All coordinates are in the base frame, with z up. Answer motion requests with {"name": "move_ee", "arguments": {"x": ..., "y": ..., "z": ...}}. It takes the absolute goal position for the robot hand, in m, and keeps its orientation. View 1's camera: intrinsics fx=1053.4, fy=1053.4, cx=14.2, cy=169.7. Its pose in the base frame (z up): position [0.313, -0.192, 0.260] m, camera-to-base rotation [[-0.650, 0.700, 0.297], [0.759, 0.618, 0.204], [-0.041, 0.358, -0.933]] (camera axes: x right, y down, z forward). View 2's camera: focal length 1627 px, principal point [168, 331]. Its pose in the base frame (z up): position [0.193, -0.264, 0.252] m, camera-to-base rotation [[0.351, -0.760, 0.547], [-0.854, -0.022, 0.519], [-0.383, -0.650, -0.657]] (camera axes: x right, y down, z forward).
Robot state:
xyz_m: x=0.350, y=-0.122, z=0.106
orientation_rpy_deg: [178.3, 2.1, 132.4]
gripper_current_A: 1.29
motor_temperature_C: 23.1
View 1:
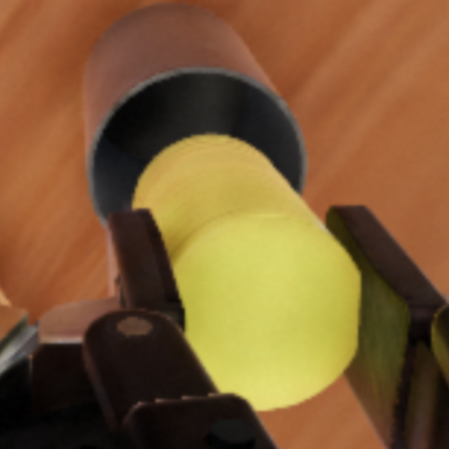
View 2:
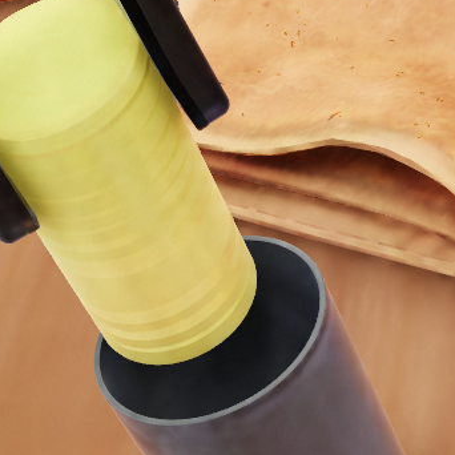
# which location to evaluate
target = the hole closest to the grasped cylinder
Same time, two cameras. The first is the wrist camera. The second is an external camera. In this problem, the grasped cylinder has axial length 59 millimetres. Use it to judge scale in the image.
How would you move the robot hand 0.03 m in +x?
{"name": "move_ee", "arguments": {"x": 0.380, "y": -0.122, "z": 0.106}}
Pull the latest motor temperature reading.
23.1 C
